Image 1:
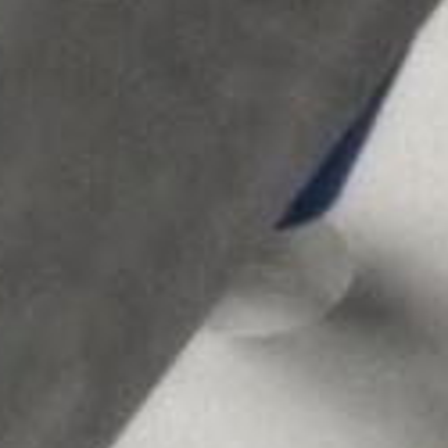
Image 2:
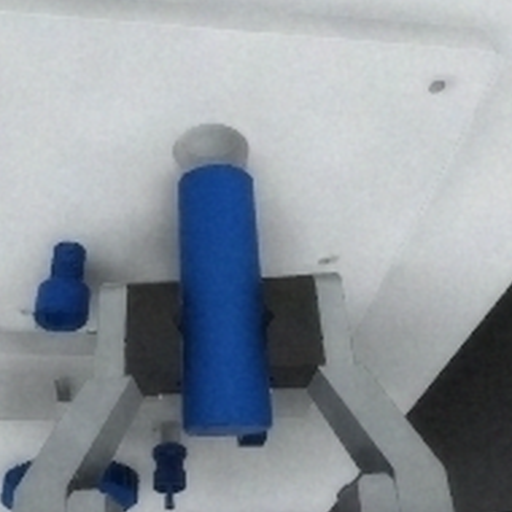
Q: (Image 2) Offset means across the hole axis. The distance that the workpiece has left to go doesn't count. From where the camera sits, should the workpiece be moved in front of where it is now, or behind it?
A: behind
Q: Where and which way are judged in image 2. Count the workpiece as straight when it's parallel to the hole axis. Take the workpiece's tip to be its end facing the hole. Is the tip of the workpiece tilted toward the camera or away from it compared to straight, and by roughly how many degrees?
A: Toward the camera, 15°
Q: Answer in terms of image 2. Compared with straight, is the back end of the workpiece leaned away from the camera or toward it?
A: Away from the camera
